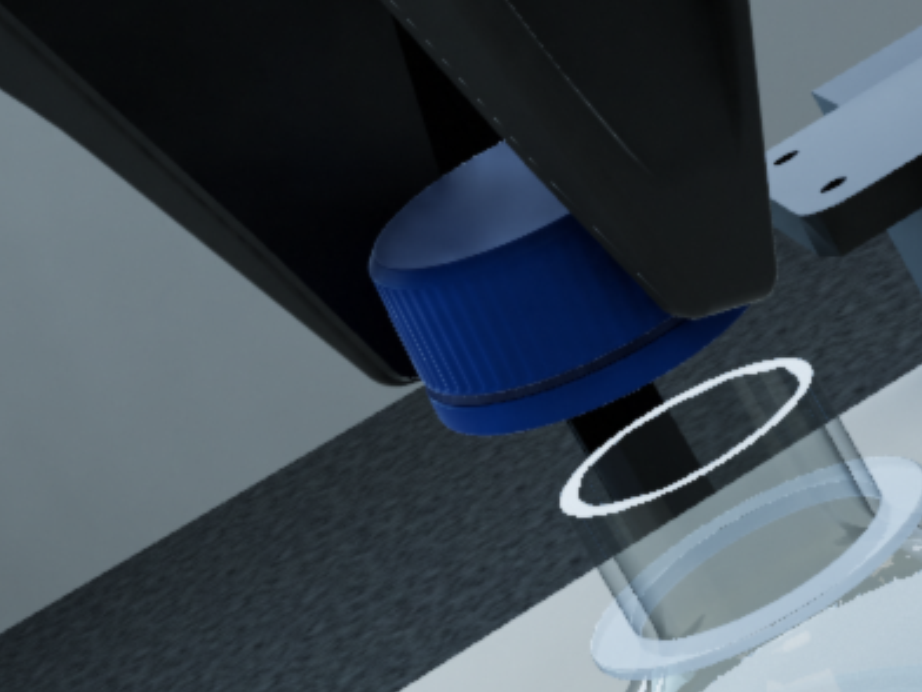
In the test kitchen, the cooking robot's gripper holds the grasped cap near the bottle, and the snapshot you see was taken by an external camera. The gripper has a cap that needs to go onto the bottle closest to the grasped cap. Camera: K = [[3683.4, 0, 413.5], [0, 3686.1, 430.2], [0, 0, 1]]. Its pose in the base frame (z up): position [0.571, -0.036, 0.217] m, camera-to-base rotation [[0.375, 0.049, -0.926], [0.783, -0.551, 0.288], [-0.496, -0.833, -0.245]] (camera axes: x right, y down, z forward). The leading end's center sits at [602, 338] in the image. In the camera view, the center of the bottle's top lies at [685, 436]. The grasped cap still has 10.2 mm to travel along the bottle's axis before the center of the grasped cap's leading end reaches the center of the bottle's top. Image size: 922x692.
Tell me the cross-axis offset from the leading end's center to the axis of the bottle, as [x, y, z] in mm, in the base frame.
[2.8, 1.0, 0.0]

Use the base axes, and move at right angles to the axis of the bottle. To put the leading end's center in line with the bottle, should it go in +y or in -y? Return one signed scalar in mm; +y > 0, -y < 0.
+1

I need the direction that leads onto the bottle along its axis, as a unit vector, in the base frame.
[0.00, 0.00, -1.00]

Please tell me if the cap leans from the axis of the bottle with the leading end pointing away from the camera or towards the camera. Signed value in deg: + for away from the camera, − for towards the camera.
+5

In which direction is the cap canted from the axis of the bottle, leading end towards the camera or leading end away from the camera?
Away

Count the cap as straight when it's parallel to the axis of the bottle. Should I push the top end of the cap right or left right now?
Left

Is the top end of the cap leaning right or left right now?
Right

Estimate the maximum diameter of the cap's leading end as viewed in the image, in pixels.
363

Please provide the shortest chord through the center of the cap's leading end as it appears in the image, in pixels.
119

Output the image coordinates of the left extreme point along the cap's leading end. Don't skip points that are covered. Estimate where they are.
[440, 420]

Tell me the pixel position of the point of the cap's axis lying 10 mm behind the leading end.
[551, 235]

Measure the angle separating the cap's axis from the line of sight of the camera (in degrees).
71

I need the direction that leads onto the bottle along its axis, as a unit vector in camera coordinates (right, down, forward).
[0.50, 0.83, 0.25]

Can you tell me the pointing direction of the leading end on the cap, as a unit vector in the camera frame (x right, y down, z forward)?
[0.44, 0.84, 0.33]

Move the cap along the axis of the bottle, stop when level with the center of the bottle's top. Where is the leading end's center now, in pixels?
[661, 441]

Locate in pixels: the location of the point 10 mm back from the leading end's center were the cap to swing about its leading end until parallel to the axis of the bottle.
[543, 236]
